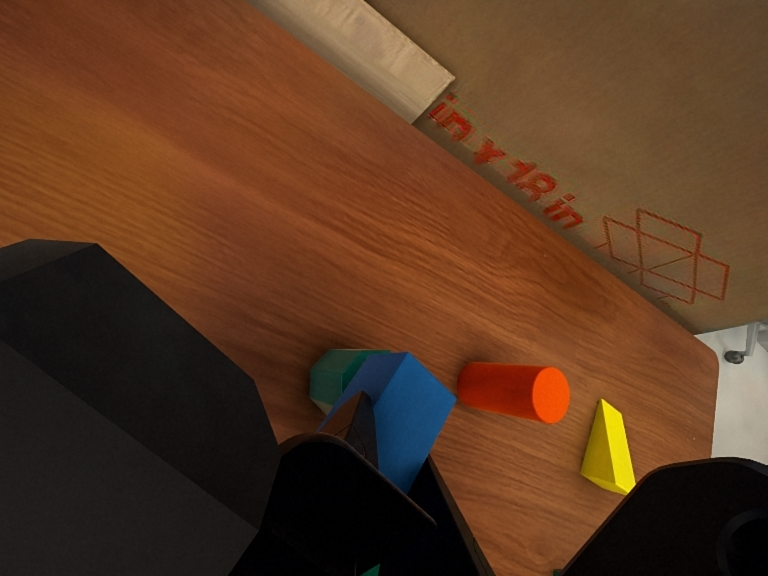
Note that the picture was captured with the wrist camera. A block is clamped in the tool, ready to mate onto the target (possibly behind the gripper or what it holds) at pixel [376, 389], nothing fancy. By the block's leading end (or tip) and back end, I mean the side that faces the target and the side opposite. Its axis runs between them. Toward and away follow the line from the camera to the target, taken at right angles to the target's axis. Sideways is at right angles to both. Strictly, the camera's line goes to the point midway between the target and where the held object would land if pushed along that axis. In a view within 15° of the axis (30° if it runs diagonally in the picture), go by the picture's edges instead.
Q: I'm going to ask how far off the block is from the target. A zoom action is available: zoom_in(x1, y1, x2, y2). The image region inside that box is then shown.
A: zoom_in(200, 310, 460, 570)
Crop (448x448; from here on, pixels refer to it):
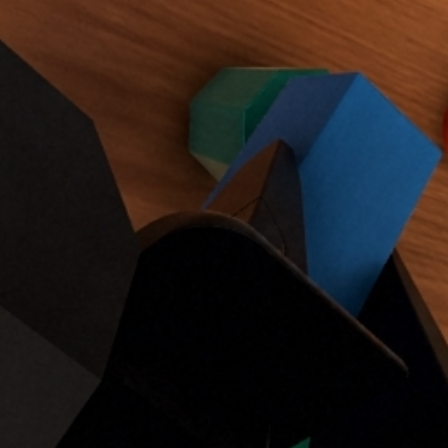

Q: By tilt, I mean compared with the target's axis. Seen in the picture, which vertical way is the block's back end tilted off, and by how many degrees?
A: Up, 4°

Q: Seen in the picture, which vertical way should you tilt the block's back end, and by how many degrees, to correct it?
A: Down, 4°

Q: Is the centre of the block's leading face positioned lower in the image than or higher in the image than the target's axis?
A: lower

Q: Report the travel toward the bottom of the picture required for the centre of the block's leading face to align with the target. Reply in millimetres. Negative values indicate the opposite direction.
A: -21

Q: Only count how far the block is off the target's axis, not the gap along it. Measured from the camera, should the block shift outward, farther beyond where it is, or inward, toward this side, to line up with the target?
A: Outward

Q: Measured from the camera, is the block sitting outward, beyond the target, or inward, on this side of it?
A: Inward

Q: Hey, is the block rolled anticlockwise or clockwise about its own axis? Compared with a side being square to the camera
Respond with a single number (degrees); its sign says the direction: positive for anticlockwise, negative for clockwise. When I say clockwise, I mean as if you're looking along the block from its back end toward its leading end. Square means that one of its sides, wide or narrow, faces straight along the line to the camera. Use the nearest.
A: -21

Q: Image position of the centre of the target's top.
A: (304, 136)

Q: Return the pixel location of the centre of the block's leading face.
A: (262, 217)

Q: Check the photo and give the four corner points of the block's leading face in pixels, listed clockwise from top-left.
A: (290, 75), (367, 146), (231, 378), (132, 307)

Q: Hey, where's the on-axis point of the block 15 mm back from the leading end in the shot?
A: (295, 226)

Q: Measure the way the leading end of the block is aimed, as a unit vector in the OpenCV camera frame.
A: [-0.52, 0.17, 0.83]

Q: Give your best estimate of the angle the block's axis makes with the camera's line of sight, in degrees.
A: 28

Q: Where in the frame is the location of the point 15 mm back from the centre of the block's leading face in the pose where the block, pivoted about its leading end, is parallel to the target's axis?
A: (293, 231)

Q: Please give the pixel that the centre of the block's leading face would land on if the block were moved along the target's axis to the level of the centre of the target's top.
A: (233, 204)
